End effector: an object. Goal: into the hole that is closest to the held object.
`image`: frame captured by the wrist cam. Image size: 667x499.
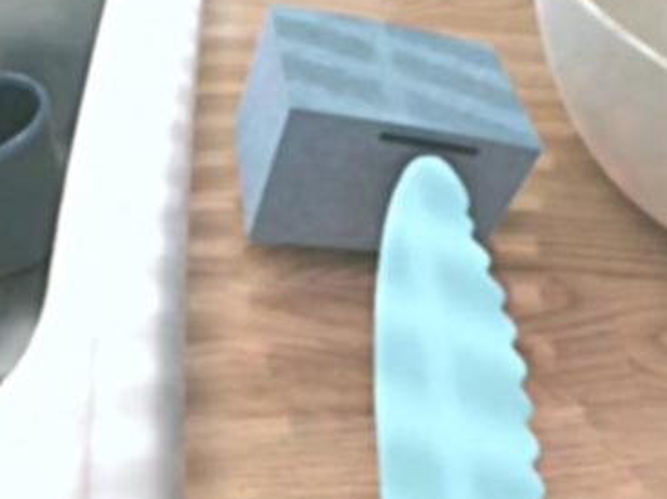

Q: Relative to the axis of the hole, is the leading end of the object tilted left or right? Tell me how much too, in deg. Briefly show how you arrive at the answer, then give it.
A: Leading end at (433, 158)
50 mm back along its center line: (439, 310)
If it were straight, that would be at (481, 295)
The difference has a component of 45.0 px left
At about 4.26 px/mm, that's 45.0 / 4.26 = 10.6 mm
Its tail end leans asin(10.6 / 50) = 12° that way, so its leading end points right
Answer: 12 deg right
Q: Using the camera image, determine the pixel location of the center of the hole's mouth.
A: (430, 144)
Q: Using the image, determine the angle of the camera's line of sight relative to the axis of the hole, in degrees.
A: 42
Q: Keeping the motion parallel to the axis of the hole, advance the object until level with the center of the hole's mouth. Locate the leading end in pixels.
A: (428, 144)
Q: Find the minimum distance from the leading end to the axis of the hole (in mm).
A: 0.6
